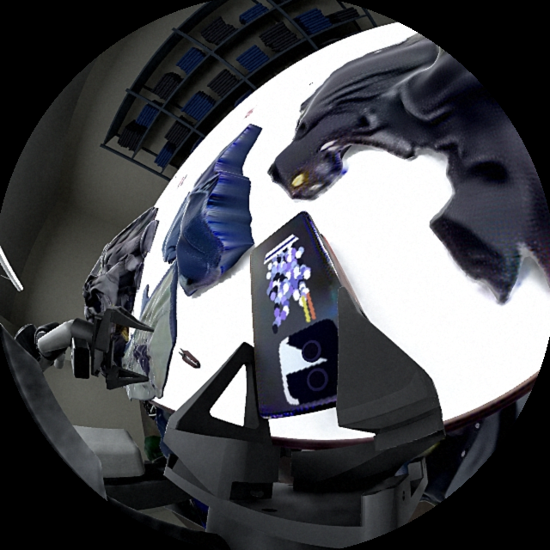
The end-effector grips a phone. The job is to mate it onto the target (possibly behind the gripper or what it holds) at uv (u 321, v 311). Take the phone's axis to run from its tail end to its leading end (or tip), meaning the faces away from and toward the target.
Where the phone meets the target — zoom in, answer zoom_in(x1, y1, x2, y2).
zoom_in(150, 90, 460, 400)
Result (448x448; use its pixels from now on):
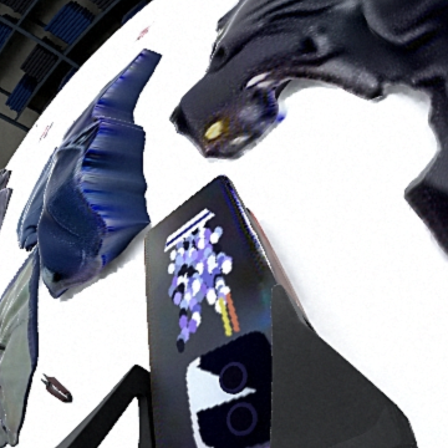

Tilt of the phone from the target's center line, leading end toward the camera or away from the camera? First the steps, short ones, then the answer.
Leading end at [209, 302]
10 mm back along its center line: [197, 294]
If it were straight, that would be at [198, 298]
The difference has a component of 2.4 px away from the camera
At about 1.62 px/mm, that's 2.4 / 1.62 = 1.5 mm
Its tail end leans asin(1.5 / 10) = 9° that way, so its leading end points toward the camera
Answer: toward

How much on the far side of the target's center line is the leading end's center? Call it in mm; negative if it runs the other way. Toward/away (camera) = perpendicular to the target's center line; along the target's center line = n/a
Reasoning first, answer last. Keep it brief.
Leading end at [209, 302], target at [248, 319]
Gap along the axis ≈ 49.2 mm
Pushed straight on, it lands at [250, 315]
Its miss has a component of 0.3 px toward the camera
Scale that way ≈ 1.34 px/mm
Offset = 0.3 / 1.34 = 0.2 mm
Answer: -0.2

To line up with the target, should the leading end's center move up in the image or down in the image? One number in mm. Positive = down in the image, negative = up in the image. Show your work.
Leading end at [209, 302], target at [248, 319]
Gap along the axis ≈ 49.2 mm
Pushed straight on, it lands at [250, 315]
Its miss has a component of 4.8 px up in the image
Scale that way ≈ 1.52 px/mm
Offset = 4.8 / 1.52 = 3.2 mm
Answer: +3.2

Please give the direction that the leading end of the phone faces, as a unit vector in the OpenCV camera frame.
[0.66, 0.46, 0.59]

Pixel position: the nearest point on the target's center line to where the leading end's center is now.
[207, 308]
